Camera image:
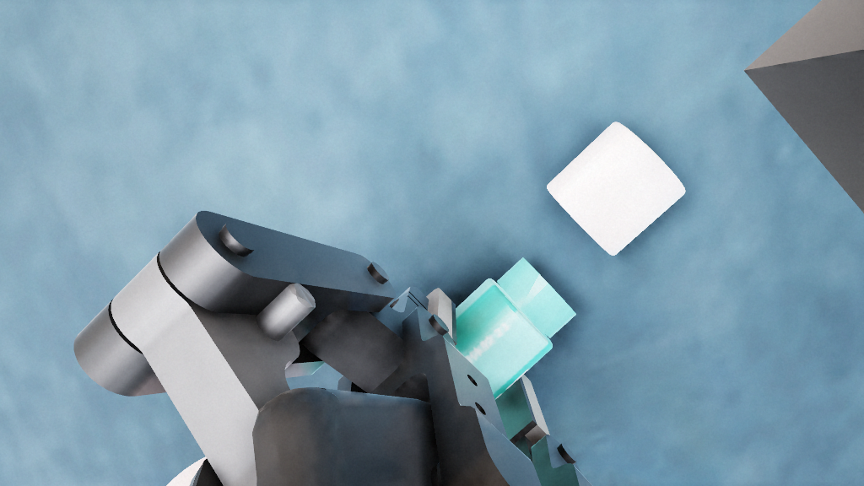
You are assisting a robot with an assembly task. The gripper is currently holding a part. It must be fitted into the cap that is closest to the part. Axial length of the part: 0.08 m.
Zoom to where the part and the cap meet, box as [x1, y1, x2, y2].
[450, 110, 770, 430]
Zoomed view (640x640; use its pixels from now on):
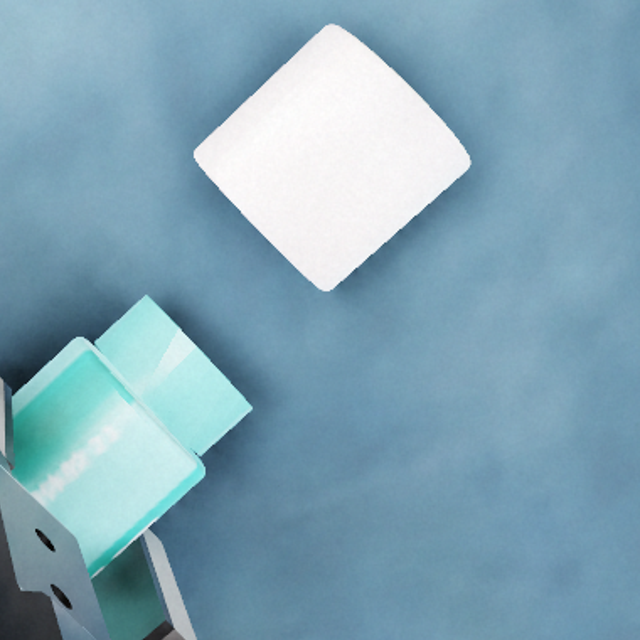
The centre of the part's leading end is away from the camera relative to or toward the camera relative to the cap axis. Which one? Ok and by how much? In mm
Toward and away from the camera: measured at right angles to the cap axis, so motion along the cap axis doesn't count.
Can't tell exactly from this view: probably between 10 mm toward and 9 mm away. I'd look again from closer, or from another side.
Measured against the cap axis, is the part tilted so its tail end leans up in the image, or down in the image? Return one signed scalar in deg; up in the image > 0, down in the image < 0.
-1
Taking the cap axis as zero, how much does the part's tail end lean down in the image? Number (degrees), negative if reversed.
+1
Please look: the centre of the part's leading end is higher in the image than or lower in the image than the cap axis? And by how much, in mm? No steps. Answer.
lower, 7 mm
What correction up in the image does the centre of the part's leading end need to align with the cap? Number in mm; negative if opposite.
+7
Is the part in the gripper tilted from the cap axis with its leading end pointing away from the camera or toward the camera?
away
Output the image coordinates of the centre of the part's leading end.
(199, 350)
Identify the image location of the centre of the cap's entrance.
(257, 223)
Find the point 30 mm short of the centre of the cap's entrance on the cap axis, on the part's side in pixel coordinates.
(96, 371)
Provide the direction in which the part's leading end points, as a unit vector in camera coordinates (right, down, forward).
[0.72, -0.69, -0.08]
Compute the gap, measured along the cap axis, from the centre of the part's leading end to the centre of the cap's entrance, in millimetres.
17 mm
